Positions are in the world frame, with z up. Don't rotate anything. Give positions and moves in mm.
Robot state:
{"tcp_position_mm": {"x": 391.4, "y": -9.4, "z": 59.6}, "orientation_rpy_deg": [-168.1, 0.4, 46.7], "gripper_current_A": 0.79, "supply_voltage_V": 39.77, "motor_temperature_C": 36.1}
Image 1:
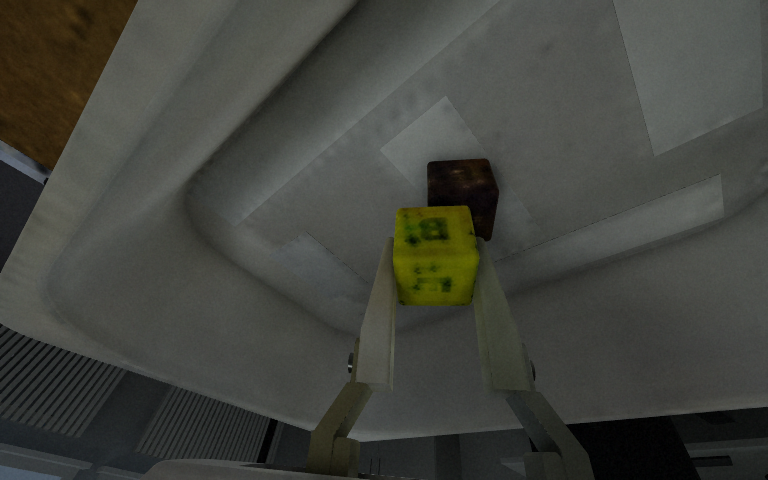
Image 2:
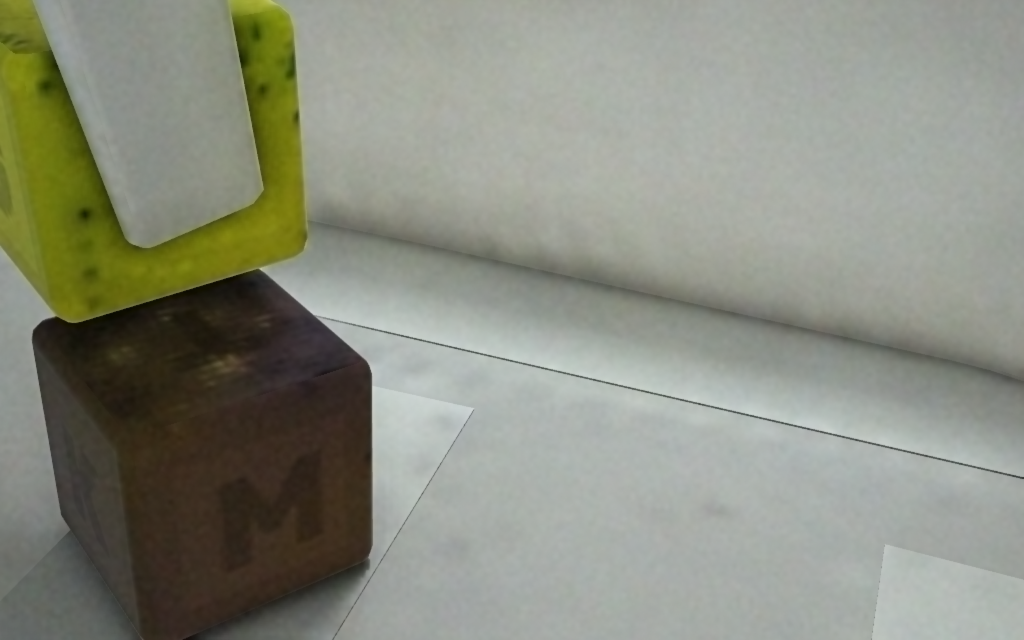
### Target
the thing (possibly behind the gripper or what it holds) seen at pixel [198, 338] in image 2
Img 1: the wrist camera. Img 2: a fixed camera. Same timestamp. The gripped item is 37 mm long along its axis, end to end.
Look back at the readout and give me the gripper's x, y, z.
{"x": 391.4, "y": -9.4, "z": 59.6}

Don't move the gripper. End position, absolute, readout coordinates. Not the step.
{"x": 391.4, "y": -9.4, "z": 59.6}

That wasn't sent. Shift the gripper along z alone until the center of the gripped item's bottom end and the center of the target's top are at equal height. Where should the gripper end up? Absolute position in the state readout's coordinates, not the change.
{"x": 391.4, "y": -9.4, "z": 51.6}
